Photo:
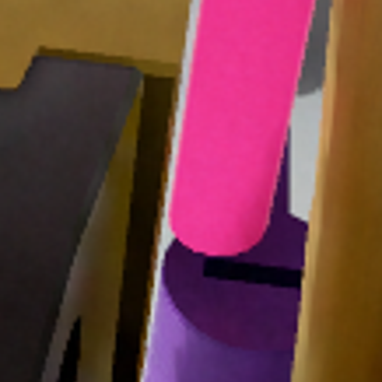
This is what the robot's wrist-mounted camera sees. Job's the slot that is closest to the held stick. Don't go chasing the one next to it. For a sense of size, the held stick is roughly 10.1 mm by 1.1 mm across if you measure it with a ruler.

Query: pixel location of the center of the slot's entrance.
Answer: (257, 273)

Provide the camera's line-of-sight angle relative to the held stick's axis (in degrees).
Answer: 44°

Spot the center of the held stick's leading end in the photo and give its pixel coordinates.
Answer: (212, 251)

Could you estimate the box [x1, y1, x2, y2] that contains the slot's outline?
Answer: [203, 257, 310, 290]

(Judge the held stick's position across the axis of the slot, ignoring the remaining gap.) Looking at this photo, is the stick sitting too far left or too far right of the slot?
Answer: It's sitting too far left.

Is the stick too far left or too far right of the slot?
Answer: left

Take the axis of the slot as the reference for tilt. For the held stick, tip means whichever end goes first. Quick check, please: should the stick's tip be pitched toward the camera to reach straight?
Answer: No

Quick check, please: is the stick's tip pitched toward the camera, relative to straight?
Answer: Yes

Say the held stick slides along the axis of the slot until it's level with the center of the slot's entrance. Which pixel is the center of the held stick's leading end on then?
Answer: (203, 295)

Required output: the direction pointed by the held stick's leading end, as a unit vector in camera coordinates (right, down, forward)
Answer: [-0.18, 0.82, 0.54]

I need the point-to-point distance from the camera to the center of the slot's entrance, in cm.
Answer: 13.9 cm

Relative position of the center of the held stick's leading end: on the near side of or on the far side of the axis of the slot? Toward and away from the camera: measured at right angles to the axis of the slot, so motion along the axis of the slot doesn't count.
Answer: near side

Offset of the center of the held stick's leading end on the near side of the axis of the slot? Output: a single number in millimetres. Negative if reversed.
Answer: 4.4

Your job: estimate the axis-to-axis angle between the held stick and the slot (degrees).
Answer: 2°
